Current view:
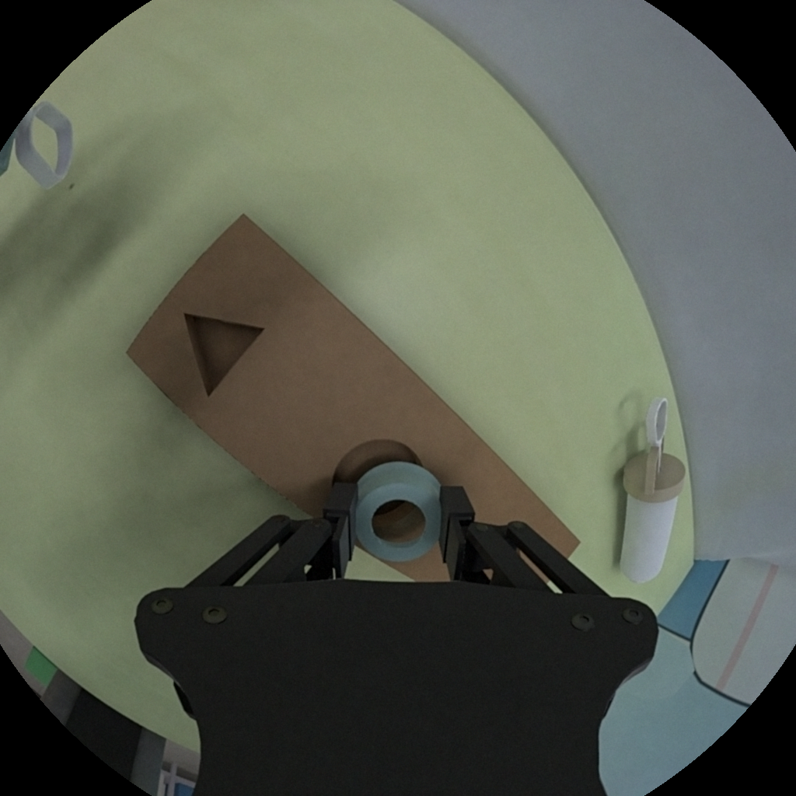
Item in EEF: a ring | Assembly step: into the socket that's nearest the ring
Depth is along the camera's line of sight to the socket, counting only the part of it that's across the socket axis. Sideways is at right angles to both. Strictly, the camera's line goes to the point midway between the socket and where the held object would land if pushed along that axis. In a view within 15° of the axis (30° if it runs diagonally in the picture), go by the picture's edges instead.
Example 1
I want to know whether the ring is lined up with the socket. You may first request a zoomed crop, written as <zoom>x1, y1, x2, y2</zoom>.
<zoom>240, 370, 480, 610</zoom>
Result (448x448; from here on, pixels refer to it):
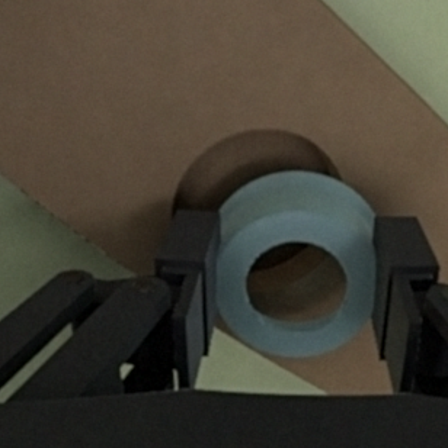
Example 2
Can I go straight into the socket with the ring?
No. Tilt the ring's back end 11° to the right and 11° away from the viewer, pivoting on its leading end. Shift the ring 1.5 mm to the left and 8.9 mm toward the viewer. Then push it straight in.
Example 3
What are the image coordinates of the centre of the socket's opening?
[261, 214]
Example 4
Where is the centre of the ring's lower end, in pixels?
[295, 256]
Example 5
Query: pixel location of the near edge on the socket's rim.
[217, 141]
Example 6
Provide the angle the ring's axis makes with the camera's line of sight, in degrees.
22°
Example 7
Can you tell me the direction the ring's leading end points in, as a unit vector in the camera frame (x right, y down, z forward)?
[-0.01, -0.04, 1.00]
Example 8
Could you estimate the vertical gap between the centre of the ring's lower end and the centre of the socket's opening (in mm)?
6.4 mm
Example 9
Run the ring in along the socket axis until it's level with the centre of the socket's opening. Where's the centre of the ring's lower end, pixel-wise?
[287, 243]
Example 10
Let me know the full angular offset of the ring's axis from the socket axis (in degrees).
16°
